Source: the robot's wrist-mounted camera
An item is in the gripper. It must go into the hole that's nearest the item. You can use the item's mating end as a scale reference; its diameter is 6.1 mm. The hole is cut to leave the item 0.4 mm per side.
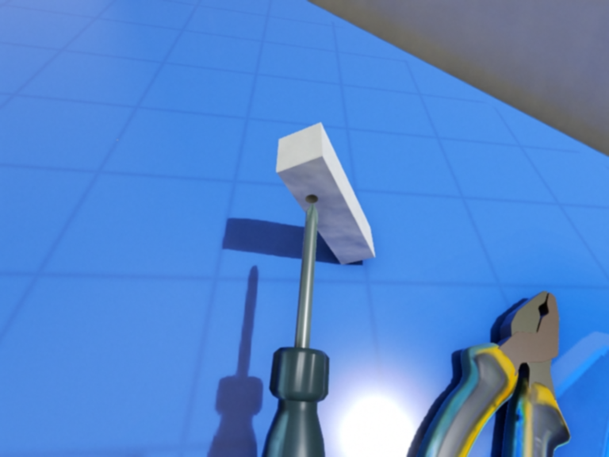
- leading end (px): [312, 204]
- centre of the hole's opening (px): [311, 199]
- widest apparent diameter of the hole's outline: 13 px
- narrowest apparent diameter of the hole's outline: 9 px
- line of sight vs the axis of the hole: 47 degrees
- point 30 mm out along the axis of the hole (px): [312, 244]
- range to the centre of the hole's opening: 16.2 cm
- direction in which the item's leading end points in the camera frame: [0.07, -0.87, 0.48]
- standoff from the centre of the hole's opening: 9.8 mm
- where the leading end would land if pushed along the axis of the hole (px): [312, 190]
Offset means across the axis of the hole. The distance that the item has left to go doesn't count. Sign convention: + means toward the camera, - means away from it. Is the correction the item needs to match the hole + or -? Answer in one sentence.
The correction is -.
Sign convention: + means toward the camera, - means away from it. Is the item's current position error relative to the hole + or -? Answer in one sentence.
The error is +.
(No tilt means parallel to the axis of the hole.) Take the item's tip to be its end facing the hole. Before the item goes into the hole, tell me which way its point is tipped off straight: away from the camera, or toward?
Toward
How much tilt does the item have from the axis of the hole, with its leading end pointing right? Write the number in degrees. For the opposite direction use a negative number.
4
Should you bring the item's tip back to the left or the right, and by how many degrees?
The left, 4°
